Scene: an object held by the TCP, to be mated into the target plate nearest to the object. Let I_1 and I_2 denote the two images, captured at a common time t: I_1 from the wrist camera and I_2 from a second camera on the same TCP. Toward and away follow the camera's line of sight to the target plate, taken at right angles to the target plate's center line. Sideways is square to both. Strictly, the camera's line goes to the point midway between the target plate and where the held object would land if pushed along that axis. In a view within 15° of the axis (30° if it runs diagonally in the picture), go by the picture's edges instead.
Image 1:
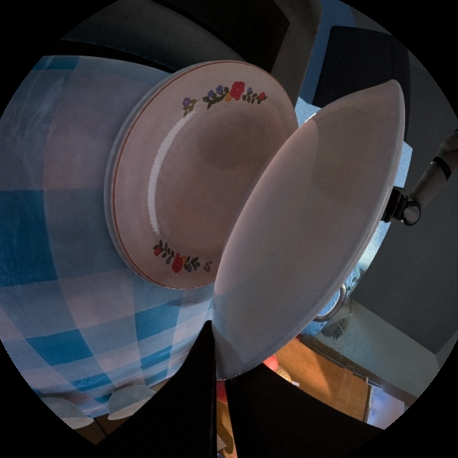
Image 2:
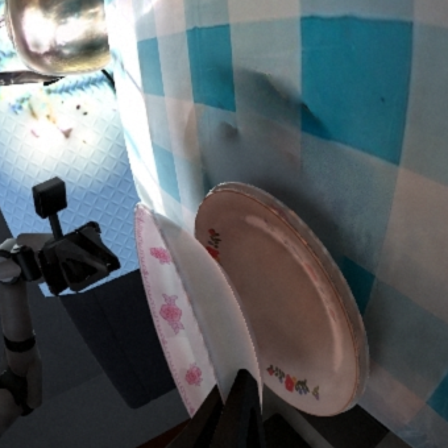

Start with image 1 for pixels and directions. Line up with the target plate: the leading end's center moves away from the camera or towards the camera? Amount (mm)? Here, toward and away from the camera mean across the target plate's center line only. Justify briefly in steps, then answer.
Image 1: leading end at x=274, y=209, target plate at x=240, y=194
Image 2: leading end at x=223, y=329, target plate at x=259, y=310
Let g be the gap along the axis, d the offset away from image 1's camera, and s the offset downward in image 1
s ≈ -0.8 mm
In image 1 it looks 23.8 mm out along the axis: 0.81 g + 0.58 d = 23.8
In image 2 it looks -1.0 mm across the axis (down is positive): -0.9 d - 0.43 s = -1.0
Solving: g = 28.3 mm, d = 1.5 mm
=> 1.5 mm towards
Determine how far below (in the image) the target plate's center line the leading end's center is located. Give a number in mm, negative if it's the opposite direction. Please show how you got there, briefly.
Leading end at x=274, y=209, target plate at x=240, y=194
Gap along the axis ≈ 28.1 mm
Pushed straight in, it lands at x=242, y=194
Its miss has a component of 1.1 px up in the image
Scale that way ≈ 1.39 px/mm
Offset = 1.1 / 1.39 = 0.8 mm
=> -0.8
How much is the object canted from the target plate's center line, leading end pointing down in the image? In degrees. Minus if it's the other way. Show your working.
Leading end at x=274, y=209
30 mm back along its center line: x=315, y=235
If it were straight, that would be at x=316, y=231
The difference has a component of 3.2 px down in the image
At about 1.7 px/mm, that's 3.2 / 1.7 = 1.9 mm
Its rear end leans asin(1.9 / 30) = 4° that way, so its leading end points up in the image
=> -4
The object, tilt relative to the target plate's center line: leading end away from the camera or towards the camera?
towards
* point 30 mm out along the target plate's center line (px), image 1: x=276, y=211
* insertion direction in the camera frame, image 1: [-0.70, -0.46, 0.55]
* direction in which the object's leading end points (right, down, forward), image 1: [-0.75, -0.52, 0.40]
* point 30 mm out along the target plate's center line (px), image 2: x=222, y=331
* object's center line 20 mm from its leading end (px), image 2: x=195, y=339
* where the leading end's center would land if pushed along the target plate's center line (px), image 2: x=258, y=309
